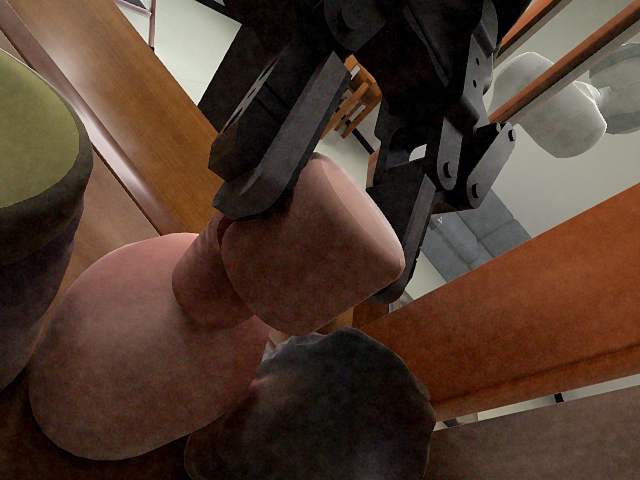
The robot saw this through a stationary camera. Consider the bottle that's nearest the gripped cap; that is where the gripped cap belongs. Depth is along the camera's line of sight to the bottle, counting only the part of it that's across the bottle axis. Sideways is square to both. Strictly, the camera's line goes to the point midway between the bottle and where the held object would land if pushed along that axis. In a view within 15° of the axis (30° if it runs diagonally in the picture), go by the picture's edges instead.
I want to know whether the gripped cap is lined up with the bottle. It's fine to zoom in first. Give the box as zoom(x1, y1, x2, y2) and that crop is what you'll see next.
zoom(100, 120, 460, 480)
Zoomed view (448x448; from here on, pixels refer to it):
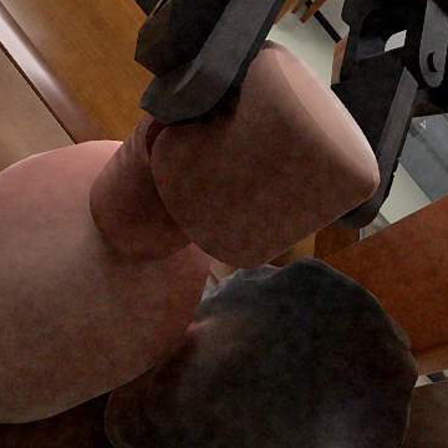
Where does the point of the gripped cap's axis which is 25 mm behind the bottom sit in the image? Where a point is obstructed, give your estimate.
(317, 116)
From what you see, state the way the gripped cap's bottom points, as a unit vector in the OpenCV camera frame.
[-0.73, 0.57, 0.37]
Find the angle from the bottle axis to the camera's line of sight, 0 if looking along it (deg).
49°
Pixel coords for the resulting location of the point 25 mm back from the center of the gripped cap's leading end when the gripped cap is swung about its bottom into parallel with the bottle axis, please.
(308, 119)
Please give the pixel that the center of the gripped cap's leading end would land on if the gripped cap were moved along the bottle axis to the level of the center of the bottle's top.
(207, 203)
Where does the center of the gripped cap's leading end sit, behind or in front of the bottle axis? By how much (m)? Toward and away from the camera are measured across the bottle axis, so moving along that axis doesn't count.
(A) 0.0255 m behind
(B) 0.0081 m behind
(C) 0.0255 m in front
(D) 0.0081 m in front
D
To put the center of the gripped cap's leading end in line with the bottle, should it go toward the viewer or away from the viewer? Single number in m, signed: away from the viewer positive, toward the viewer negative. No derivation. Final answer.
+0.0081
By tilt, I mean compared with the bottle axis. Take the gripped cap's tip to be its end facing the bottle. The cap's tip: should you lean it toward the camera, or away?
away
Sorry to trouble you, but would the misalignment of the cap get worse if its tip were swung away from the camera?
No
